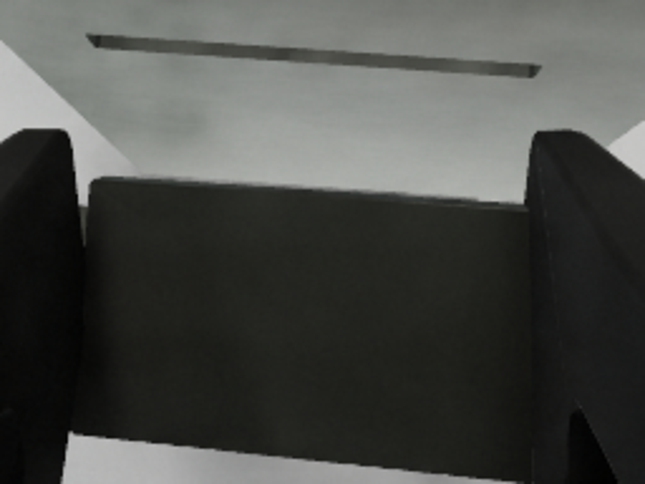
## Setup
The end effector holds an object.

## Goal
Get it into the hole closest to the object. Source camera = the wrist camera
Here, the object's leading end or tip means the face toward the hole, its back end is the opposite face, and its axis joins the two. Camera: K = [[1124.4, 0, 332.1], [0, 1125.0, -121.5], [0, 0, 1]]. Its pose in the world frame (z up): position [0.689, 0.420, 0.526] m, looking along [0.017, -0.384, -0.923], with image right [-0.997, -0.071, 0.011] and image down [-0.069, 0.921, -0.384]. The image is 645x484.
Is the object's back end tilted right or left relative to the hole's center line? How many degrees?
Right, 2°
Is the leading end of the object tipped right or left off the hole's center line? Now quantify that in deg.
Left, 2°
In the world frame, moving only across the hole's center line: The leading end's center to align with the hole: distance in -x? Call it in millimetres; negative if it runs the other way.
-0.5
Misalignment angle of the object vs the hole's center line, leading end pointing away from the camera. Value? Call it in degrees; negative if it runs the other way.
-13
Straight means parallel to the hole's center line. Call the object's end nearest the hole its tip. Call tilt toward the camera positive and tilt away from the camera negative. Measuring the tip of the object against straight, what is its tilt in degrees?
+13°
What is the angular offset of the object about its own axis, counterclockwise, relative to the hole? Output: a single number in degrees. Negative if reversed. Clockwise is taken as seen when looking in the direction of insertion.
+9
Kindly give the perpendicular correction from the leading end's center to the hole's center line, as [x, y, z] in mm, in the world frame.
[0.5, 0.0, 0.0]
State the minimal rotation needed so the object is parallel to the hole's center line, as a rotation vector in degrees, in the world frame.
[13, 0, -1]
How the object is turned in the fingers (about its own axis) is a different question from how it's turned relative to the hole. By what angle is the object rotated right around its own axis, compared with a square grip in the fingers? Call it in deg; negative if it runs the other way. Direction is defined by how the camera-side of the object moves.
-10
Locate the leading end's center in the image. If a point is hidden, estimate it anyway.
[310, 191]
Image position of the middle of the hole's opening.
[313, 56]
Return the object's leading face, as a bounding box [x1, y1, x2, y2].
[88, 174, 539, 209]
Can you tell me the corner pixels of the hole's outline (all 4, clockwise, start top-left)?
[83, 33], [544, 65], [533, 78], [95, 48]
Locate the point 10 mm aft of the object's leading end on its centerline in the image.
[302, 361]
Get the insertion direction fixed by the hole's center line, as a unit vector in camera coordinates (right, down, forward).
[0.07, -0.92, 0.38]
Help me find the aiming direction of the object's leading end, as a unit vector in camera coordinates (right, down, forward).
[0.05, -0.99, 0.16]
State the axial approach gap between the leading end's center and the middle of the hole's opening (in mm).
8.5 mm
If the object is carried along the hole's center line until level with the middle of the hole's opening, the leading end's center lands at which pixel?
[320, 57]
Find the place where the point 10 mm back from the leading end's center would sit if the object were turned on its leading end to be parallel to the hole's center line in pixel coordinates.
[297, 366]
